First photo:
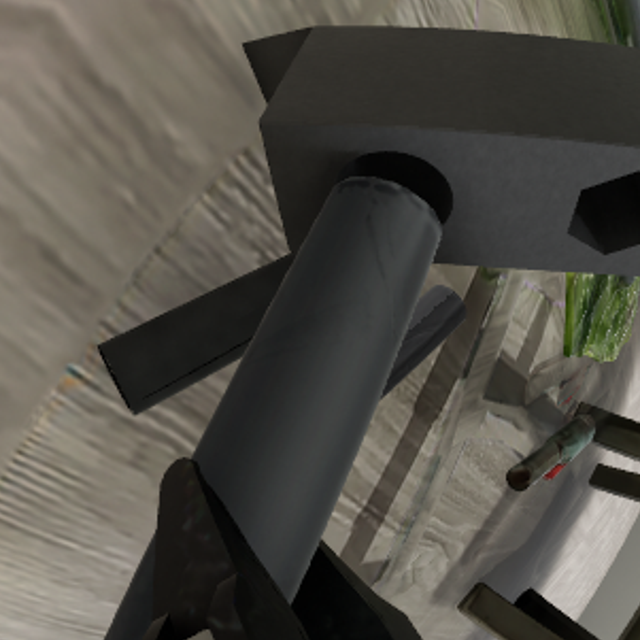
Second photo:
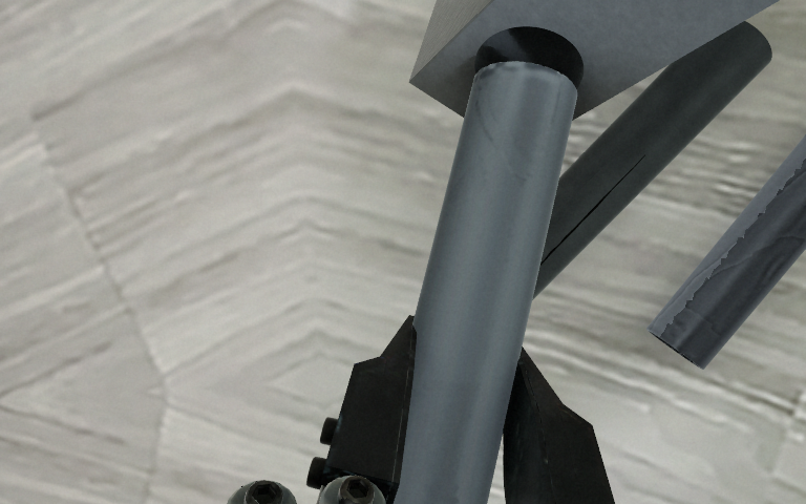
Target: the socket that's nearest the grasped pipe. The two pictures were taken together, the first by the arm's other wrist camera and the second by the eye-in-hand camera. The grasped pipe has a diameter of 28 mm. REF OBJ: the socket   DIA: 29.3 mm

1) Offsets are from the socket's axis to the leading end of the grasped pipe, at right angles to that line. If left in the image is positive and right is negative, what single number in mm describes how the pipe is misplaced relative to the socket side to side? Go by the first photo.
+1 mm
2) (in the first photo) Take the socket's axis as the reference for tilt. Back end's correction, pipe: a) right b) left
a
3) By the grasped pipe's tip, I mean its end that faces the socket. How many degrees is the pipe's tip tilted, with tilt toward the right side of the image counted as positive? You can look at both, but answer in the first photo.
12°
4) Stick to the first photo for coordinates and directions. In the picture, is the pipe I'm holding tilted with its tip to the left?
No
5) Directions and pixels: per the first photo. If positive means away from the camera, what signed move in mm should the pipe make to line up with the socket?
-1 mm
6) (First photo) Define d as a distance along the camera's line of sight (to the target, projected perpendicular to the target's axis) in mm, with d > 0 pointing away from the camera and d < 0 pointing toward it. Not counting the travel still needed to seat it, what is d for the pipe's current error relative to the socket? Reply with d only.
1
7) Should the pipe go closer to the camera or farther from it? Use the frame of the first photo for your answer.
Closer
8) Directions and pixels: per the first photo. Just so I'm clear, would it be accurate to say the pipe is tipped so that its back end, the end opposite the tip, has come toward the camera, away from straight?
No
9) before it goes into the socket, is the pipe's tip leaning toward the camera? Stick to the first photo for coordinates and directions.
yes
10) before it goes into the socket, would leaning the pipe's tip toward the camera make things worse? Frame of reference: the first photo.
yes
